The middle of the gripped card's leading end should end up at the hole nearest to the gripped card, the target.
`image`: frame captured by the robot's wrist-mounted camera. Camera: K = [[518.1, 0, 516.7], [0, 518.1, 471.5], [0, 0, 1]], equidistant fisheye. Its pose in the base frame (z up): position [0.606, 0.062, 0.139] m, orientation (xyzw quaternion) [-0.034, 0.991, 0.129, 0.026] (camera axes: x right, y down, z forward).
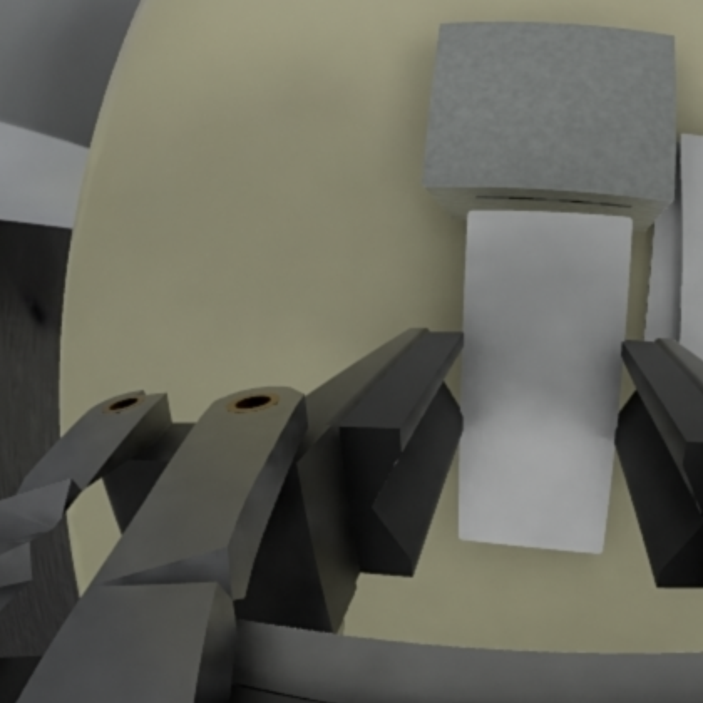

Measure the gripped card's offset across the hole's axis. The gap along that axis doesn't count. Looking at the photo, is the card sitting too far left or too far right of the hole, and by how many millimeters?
Too far left, 1 mm
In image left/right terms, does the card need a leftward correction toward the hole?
No
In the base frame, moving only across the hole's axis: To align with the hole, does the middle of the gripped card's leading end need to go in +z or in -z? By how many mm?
-z, 7 mm
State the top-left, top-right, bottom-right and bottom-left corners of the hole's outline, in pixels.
[474, 195], [633, 206], [631, 208], [475, 198]
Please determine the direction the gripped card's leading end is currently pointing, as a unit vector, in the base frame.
[0.01, -1.00, 0.06]
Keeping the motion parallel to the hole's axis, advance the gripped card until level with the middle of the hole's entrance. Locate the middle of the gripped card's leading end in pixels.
[550, 190]
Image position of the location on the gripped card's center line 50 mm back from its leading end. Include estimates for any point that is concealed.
[536, 445]
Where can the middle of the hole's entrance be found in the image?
[553, 200]
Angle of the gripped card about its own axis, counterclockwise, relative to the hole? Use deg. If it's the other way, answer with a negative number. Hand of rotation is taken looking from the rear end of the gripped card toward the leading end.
4
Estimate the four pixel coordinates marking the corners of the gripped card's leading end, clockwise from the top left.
[468, 210], [632, 217], [632, 218], [469, 211]
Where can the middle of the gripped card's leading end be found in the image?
[549, 212]
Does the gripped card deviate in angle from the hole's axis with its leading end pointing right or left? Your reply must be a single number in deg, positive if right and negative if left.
0
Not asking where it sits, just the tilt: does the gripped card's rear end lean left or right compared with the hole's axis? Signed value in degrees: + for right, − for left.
0
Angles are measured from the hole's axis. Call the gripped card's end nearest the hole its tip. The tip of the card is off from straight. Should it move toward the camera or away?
away
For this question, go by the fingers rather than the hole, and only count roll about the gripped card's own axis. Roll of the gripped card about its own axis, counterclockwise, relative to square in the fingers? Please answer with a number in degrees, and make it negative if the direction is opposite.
6
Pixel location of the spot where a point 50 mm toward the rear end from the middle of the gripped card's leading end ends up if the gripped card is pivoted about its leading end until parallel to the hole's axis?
[534, 448]
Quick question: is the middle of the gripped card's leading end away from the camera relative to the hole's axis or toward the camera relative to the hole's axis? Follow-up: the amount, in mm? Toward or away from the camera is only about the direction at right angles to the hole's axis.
Toward, 7 mm
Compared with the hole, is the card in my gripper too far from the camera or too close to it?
It's too close to the camera.
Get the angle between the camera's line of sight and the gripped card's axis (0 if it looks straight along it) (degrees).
79°
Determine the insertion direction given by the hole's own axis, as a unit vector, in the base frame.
[0.00, -1.00, 0.00]
